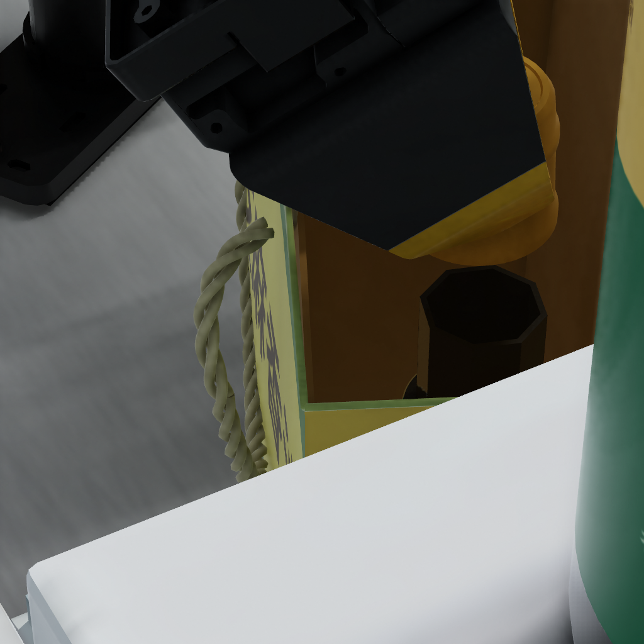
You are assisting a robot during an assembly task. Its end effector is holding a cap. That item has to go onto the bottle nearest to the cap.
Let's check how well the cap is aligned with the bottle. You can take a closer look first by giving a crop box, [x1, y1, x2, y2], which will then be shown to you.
[320, 150, 620, 450]
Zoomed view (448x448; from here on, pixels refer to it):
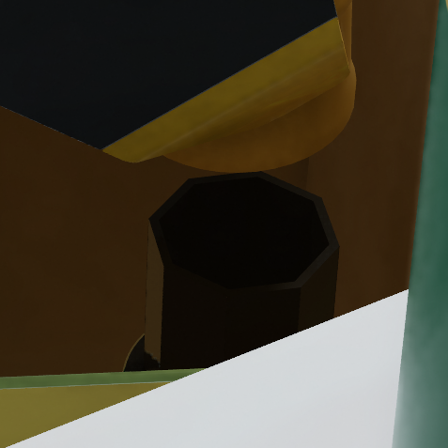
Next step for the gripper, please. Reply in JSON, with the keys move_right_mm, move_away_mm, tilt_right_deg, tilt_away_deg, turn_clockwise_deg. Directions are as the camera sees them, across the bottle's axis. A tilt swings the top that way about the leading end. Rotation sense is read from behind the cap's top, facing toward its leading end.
{"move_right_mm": 2.0, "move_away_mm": -6.7, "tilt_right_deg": 3, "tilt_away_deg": 1, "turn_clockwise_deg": 0}
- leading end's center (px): (238, 96)
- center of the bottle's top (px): (244, 231)
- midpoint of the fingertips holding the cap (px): (294, 9)
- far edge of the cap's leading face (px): (242, 23)
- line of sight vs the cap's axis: 50 degrees
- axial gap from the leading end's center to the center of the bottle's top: 2.03 cm
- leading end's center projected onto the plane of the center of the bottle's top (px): (232, 201)
